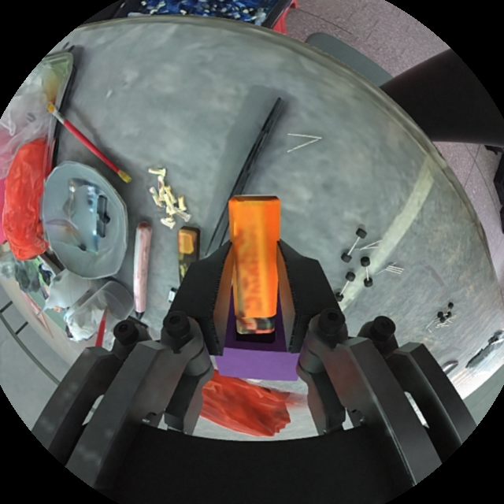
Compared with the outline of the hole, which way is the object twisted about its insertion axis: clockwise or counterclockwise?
It's twisted counterclockwise.
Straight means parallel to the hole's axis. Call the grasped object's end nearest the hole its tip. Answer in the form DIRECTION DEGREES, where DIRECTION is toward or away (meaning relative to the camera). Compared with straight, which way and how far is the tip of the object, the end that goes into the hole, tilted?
toward 6
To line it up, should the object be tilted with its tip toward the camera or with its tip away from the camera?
Tilt it 6° with its tip away from the camera.
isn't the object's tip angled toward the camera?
yes
